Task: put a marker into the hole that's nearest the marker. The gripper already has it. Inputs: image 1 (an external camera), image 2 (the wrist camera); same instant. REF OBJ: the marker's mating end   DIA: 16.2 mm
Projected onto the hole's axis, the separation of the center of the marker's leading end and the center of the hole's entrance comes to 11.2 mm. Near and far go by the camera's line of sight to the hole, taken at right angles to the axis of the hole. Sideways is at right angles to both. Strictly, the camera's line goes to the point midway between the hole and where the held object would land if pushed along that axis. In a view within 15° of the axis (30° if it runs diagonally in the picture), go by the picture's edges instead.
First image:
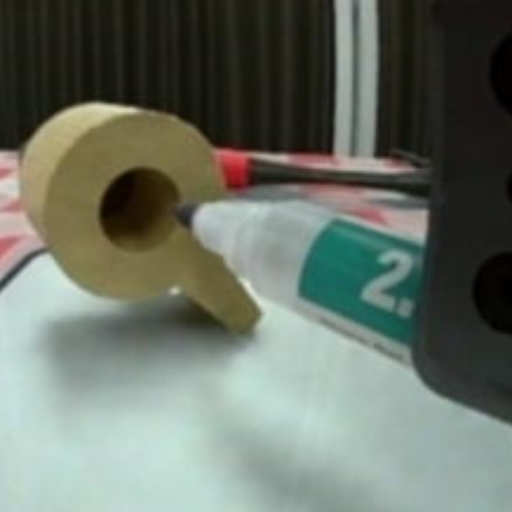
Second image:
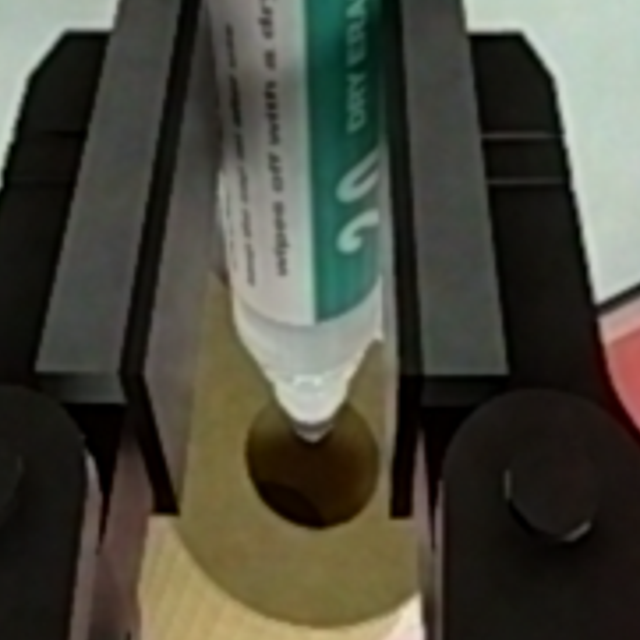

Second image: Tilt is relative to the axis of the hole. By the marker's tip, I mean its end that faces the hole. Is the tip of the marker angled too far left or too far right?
Too far right

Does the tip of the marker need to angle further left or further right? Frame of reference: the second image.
Further left

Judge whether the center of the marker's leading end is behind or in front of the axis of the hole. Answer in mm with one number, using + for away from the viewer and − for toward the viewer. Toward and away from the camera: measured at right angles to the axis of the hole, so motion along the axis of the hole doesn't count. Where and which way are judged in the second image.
-3.4

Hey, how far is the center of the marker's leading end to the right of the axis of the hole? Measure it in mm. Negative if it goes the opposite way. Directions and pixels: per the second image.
-1.2

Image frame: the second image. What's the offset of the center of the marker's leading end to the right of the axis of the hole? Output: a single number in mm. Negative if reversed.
-1.2
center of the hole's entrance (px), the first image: [141, 210]
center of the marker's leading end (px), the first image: [175, 209]
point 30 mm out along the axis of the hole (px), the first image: [210, 255]
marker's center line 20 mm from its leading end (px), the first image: [252, 239]
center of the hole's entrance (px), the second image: [313, 456]
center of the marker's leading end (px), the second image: [313, 434]
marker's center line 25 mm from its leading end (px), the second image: [308, 316]
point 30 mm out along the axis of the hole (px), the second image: [370, 337]
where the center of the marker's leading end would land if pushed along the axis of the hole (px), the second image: [294, 474]
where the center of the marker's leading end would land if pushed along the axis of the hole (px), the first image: [152, 196]

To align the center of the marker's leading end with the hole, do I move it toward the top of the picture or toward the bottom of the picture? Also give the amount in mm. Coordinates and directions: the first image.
3.6 mm down

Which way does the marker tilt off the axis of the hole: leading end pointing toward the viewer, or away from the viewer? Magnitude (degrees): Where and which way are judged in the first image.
13° toward
